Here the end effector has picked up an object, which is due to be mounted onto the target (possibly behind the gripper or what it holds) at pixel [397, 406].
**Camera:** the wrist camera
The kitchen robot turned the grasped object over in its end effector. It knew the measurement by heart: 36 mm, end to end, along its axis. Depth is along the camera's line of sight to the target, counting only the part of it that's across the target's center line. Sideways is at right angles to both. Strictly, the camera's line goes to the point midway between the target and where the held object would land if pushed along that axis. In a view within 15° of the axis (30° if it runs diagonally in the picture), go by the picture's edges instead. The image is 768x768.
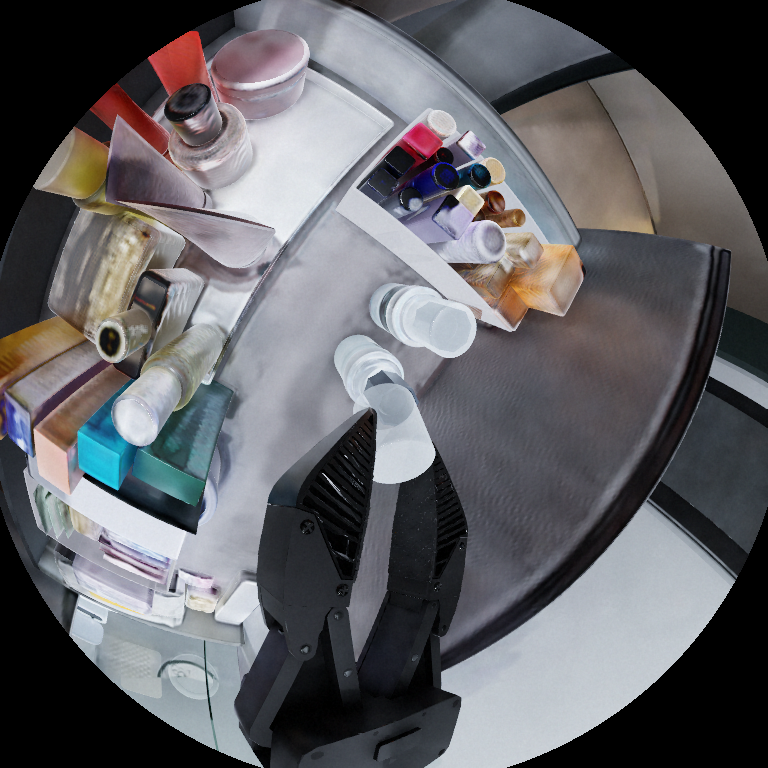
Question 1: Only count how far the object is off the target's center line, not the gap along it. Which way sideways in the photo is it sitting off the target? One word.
left
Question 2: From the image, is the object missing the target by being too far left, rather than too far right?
Yes
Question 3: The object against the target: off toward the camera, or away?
toward the camera
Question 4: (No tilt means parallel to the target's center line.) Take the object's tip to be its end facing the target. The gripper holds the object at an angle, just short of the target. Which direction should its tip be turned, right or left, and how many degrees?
Left, 13.8 degrees
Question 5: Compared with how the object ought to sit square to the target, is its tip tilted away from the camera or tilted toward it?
Toward it
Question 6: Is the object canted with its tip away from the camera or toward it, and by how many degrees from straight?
Tip toward the camera, 6.8°
